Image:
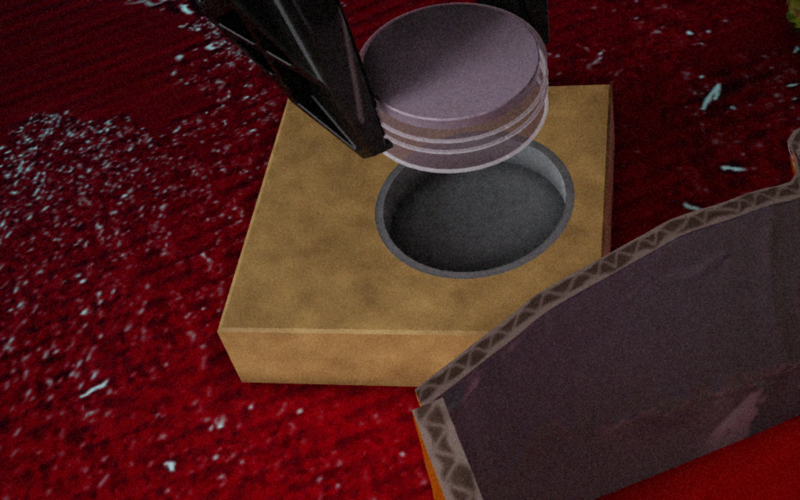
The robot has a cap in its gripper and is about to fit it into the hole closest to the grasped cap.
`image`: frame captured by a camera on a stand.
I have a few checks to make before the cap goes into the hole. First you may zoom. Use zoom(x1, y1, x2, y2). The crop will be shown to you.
zoom(290, 0, 700, 410)
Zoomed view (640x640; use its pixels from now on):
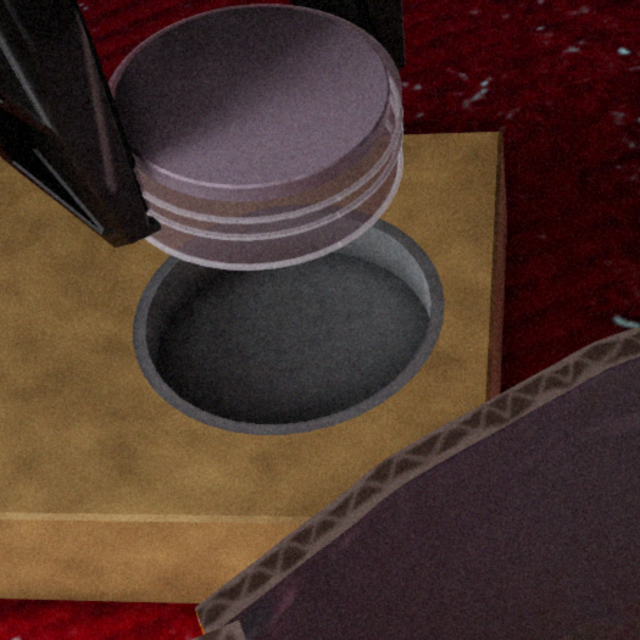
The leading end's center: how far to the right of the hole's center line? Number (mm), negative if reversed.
-0.3
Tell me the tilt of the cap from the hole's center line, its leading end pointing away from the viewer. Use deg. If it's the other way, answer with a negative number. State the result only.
1
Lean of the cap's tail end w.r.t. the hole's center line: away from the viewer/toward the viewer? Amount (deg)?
1° toward
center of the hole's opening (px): [286, 313]
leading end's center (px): [257, 171]
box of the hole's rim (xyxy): [145, 213, 431, 424]
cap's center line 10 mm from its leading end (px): [252, 112]
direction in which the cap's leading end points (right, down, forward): [0.10, 0.65, 0.75]
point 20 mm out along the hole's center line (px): [267, 213]
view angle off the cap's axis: 48°
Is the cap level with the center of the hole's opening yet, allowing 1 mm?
no
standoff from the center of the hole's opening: 28.4 mm
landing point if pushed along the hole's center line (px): [285, 317]
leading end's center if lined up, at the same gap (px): [258, 167]
